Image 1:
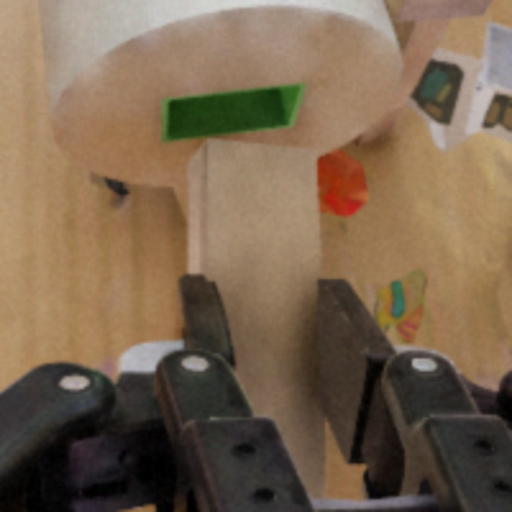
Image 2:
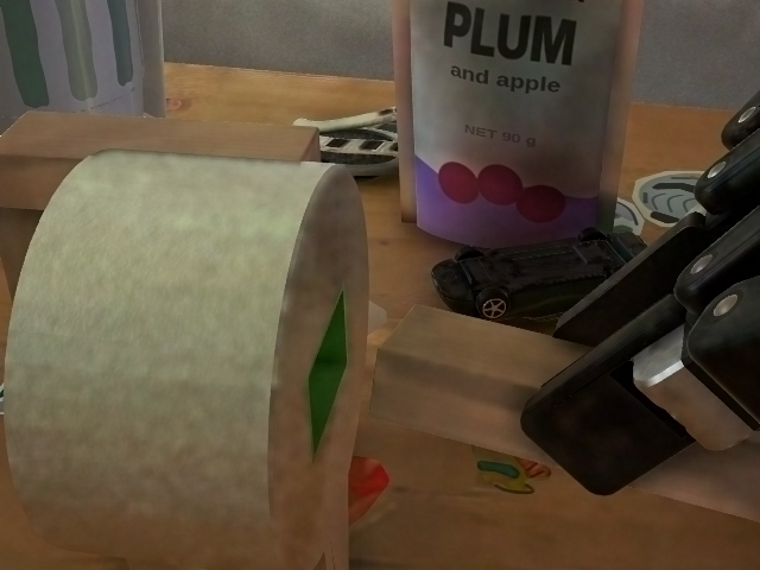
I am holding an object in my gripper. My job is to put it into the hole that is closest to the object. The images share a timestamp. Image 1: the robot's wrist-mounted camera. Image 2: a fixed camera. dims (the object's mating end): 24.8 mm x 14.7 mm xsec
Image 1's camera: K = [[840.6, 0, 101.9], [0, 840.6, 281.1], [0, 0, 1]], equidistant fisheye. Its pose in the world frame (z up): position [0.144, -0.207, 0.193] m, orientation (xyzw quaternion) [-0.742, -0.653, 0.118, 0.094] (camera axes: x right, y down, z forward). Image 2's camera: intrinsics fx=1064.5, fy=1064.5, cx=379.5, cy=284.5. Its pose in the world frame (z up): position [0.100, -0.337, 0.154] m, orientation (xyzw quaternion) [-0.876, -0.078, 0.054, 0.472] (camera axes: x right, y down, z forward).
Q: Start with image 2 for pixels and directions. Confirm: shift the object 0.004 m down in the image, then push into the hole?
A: No. Swing the object's tail end 9 degrees up in the image and 4 degrees away from the camera, pivoting on its leading end. Twist it 13 degrees counterclockwise, as seen from its tail end. Then make that move, and guide it straight in.
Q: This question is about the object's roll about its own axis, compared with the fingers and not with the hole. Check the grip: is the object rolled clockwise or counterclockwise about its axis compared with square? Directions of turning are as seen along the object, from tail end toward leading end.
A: Clockwise
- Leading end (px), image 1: (251, 155)
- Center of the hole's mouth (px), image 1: (231, 113)
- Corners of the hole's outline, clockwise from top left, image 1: (167, 100), (300, 85), (288, 125), (167, 140)
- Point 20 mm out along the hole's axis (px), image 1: (247, 194)
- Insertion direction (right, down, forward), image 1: [-0.12, -0.95, 0.30]
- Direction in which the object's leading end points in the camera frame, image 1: [0.02, -0.97, 0.22]
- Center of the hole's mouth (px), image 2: (329, 370)
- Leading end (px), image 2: (392, 357)
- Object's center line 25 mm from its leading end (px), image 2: (516, 389)
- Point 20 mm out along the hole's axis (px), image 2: (429, 380)
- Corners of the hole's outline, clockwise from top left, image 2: (343, 288), (346, 363), (314, 457), (308, 378)
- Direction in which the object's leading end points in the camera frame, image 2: [-0.94, -0.23, 0.25]
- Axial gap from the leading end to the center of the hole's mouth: 0.012 m
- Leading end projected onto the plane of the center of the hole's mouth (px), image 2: (330, 351)
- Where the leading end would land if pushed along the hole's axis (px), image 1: (240, 105)
